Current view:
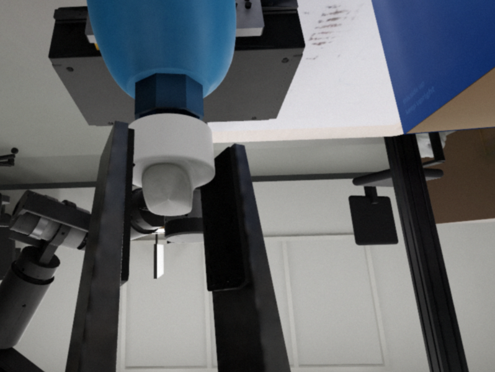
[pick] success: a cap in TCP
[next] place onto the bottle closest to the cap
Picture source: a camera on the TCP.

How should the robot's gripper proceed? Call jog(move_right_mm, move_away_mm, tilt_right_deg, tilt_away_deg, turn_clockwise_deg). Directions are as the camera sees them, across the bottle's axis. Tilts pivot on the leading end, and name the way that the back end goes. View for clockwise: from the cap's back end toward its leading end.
jog(-0.1, -0.1, 1, 8, 0)
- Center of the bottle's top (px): (168, 120)
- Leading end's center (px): (169, 135)
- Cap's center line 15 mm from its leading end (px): (168, 174)
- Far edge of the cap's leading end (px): (169, 153)
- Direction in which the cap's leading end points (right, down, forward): [-0.01, -0.92, 0.40]
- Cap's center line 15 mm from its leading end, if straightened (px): (169, 175)
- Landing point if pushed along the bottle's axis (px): (169, 120)
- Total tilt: 8.2°
